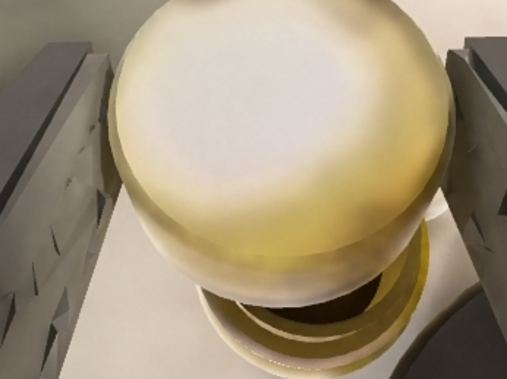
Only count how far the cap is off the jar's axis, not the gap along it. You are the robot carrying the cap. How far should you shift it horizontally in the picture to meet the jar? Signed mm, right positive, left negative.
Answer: +4.4 mm
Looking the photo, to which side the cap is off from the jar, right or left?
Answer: Left
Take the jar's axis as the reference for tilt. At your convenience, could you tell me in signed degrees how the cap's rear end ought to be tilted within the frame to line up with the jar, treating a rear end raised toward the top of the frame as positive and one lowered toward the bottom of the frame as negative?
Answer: -6°
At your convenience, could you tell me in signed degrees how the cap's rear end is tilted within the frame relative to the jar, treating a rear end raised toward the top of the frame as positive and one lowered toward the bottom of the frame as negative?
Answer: +6°
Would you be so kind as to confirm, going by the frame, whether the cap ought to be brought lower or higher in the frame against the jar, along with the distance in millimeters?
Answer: Lower, 4.2 mm
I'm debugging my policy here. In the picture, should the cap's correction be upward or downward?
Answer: Downward
